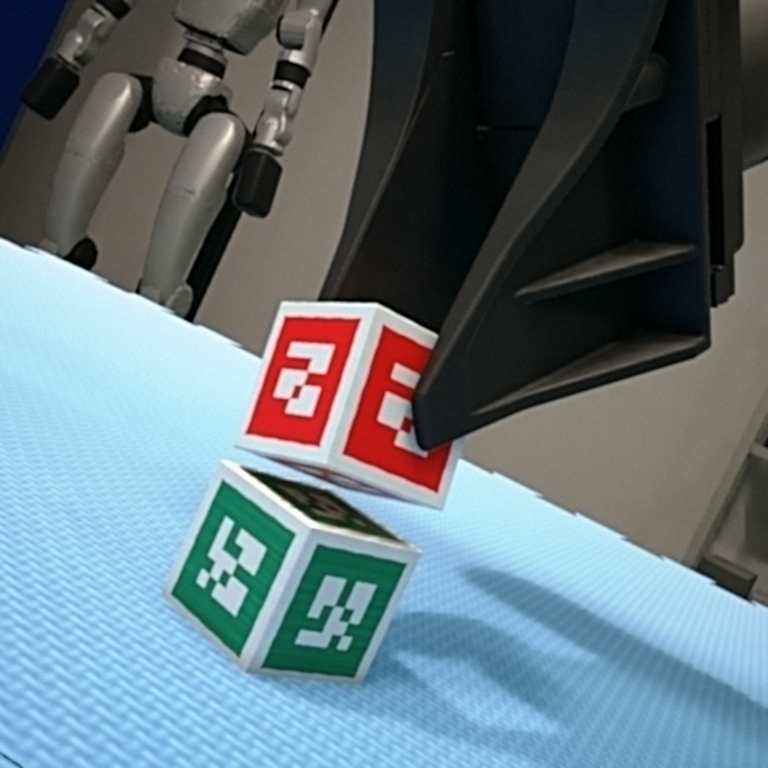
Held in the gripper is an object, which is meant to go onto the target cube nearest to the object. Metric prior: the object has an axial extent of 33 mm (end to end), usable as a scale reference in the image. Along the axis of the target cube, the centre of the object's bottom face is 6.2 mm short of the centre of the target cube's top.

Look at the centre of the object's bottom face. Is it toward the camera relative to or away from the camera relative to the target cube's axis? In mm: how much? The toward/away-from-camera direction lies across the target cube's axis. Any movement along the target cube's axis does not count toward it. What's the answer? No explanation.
0 mm
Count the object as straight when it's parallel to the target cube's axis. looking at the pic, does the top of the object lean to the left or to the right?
left
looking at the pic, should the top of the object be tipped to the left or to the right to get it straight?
right
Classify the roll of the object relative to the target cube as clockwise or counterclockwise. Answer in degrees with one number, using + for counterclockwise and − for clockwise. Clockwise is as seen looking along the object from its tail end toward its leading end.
-7
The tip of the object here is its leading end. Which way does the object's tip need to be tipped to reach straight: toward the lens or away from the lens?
Away from the lens, by 14°.
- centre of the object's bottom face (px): [336, 479]
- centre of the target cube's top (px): [322, 505]
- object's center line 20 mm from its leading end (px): [365, 388]
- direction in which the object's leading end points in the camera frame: [-0.30, 0.94, -0.17]
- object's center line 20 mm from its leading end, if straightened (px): [376, 391]
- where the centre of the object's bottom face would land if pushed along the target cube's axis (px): [324, 506]
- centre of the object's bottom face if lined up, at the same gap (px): [334, 478]
